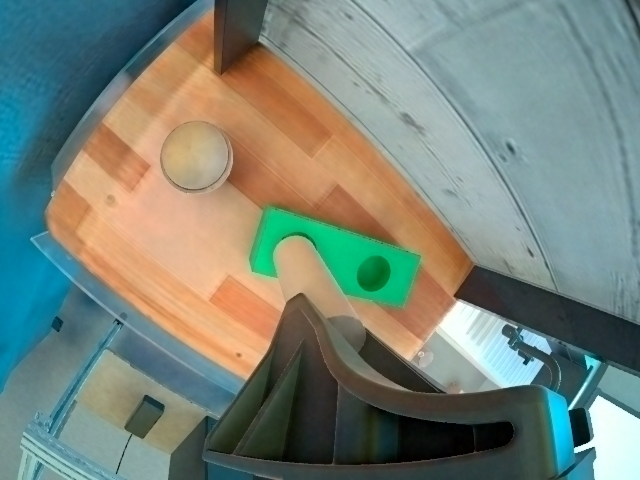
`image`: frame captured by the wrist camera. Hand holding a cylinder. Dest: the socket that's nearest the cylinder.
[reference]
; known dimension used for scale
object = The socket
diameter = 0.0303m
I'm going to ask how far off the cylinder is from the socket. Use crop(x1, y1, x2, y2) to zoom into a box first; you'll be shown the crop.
crop(230, 200, 370, 340)
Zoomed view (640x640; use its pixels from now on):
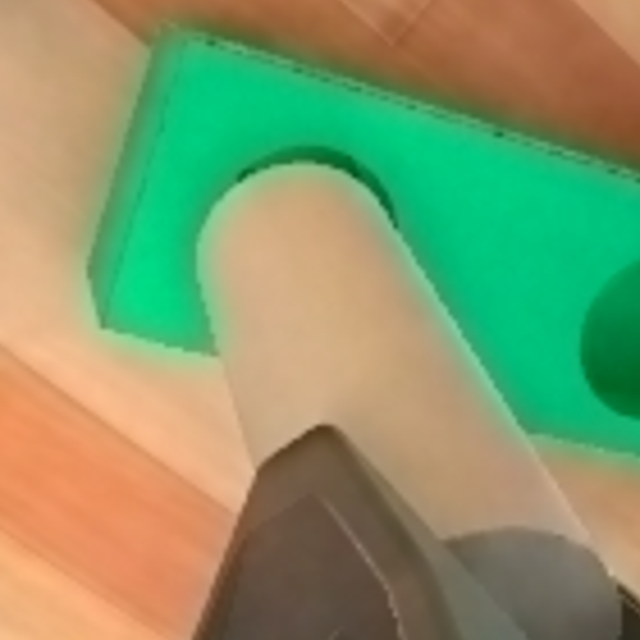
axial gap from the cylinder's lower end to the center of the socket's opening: 11.5 mm

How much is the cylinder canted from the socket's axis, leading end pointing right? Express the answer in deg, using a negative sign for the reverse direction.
1
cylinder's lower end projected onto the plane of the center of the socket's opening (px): [280, 239]

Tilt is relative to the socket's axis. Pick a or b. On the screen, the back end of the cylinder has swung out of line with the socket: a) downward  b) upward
a

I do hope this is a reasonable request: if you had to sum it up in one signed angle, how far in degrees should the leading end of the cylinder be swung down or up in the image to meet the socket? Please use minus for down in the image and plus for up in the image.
-12°

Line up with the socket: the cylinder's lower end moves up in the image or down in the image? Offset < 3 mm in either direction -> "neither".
neither
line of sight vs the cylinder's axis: 27°

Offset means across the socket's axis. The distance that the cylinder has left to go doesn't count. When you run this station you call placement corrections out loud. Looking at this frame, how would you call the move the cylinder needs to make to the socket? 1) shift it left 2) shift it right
2

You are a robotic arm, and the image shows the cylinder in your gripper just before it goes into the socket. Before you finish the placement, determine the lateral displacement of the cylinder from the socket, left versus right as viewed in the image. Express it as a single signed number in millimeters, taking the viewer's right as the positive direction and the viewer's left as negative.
-4.0 mm
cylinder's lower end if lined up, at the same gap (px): [321, 257]
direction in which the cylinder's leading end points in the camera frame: [-0.26, -0.37, 0.89]
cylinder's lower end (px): [295, 256]
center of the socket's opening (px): [305, 240]
